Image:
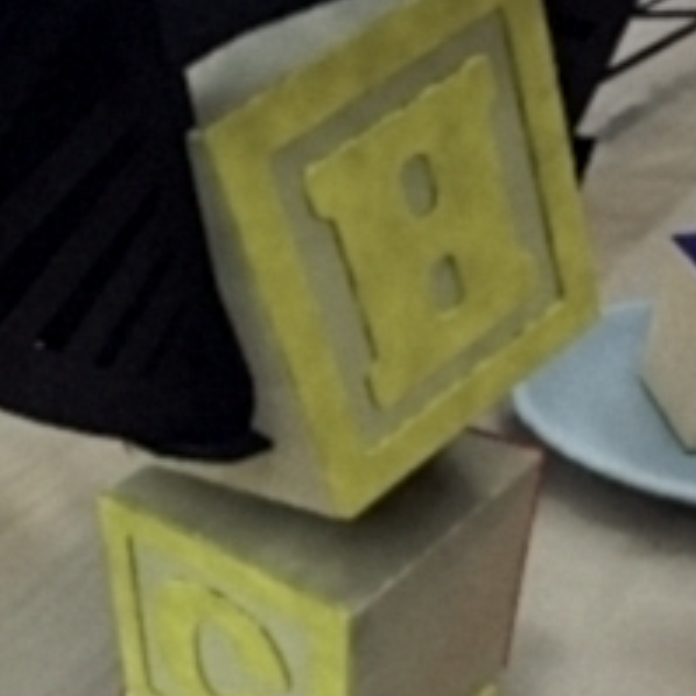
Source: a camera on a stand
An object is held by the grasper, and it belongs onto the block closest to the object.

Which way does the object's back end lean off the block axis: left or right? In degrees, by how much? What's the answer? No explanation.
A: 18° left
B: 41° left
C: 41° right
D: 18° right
A
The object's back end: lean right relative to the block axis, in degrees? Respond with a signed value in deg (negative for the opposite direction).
-18
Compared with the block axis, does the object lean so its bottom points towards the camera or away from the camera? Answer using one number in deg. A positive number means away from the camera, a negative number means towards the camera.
-3
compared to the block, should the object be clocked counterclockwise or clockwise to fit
counterclockwise
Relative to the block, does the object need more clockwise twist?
No.
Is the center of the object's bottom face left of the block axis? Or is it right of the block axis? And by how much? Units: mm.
2.0 mm right
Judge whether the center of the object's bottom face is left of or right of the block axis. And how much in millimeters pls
2.0 mm right
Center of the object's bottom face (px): (339, 396)
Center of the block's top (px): (314, 470)
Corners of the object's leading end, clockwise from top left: (128, 458), (333, 310), (603, 317), (347, 523)
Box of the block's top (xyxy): [100, 371, 544, 613]
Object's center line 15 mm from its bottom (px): (285, 241)
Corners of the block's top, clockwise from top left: (100, 491), (291, 371), (544, 448), (348, 613)
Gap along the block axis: 8.1 mm
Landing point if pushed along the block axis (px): (336, 471)
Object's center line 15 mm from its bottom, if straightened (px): (344, 230)
